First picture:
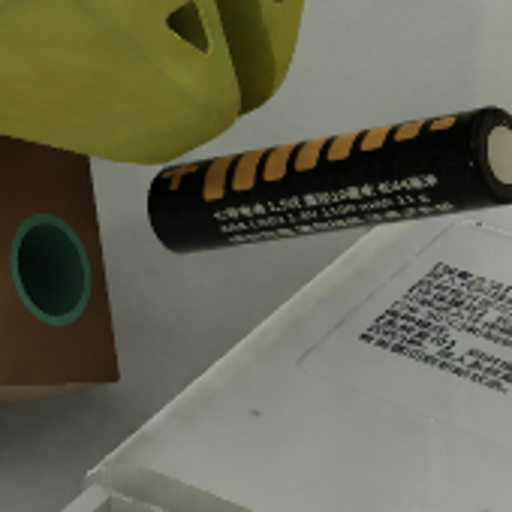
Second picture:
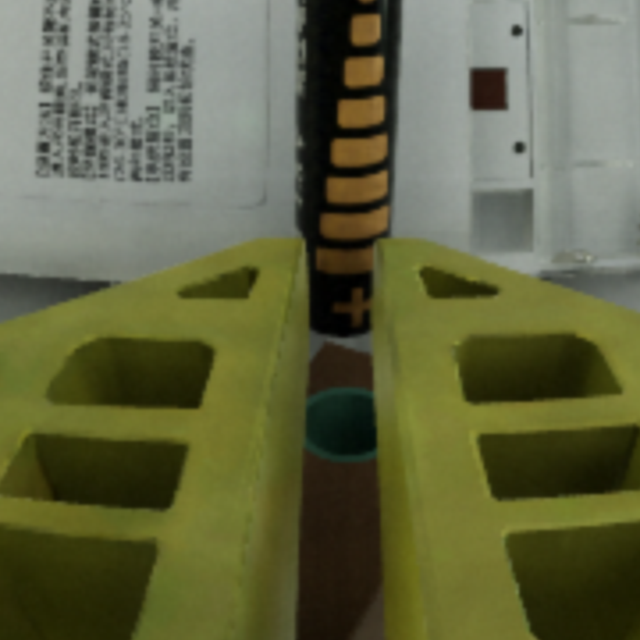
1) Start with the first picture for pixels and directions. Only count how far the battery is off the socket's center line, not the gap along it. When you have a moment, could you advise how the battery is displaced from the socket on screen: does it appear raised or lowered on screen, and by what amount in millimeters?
Raised, 3.0 mm
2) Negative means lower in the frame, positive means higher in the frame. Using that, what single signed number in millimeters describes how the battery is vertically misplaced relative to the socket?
+3.0 mm
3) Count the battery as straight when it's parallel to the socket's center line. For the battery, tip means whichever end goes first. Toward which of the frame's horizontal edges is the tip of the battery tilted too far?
Toward the top edge
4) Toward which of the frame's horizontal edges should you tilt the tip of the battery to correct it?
Toward the bottom edge
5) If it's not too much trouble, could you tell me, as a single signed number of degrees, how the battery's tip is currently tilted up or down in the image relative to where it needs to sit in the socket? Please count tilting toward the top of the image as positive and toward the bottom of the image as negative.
+4°
